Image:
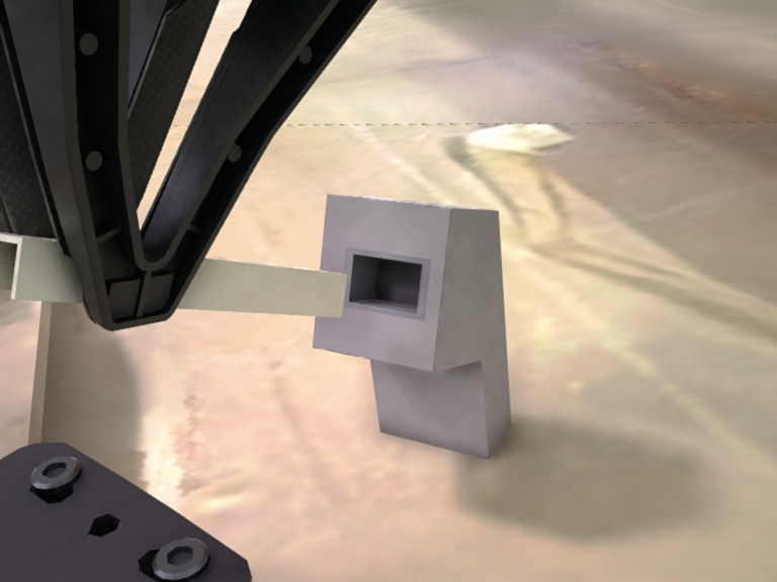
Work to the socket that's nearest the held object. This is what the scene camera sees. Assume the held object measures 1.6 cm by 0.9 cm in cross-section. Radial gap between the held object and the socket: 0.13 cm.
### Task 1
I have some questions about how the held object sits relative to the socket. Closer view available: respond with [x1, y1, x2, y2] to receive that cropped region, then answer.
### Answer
[190, 170, 550, 530]
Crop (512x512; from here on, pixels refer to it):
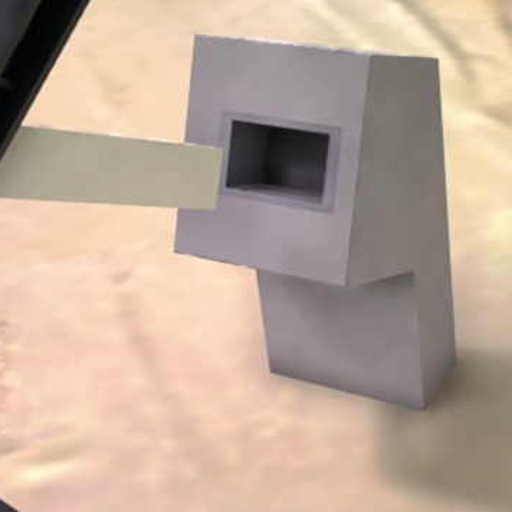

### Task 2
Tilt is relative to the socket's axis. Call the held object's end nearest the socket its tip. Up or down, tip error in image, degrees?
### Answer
Down 7°

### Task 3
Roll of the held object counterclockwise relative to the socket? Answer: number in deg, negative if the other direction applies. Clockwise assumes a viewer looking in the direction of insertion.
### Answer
+1

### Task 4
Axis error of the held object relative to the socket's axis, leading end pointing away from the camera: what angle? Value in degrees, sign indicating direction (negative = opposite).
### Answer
-7

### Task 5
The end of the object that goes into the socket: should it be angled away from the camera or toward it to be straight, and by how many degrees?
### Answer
Away from the camera, 7°

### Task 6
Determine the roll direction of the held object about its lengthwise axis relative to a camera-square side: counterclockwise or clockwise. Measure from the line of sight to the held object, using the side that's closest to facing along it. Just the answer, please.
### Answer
clockwise
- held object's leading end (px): (177, 172)
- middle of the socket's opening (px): (276, 161)
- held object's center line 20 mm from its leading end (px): (82, 163)
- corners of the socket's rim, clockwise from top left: (232, 119), (329, 134), (322, 204), (225, 187)
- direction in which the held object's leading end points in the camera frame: [0.59, 0.06, 0.80]
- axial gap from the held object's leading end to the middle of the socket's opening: 29.5 mm
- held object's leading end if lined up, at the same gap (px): (178, 169)
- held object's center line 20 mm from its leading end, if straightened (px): (96, 179)
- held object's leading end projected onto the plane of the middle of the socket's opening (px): (275, 163)
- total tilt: 9°
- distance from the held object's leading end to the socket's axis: 0.4 mm
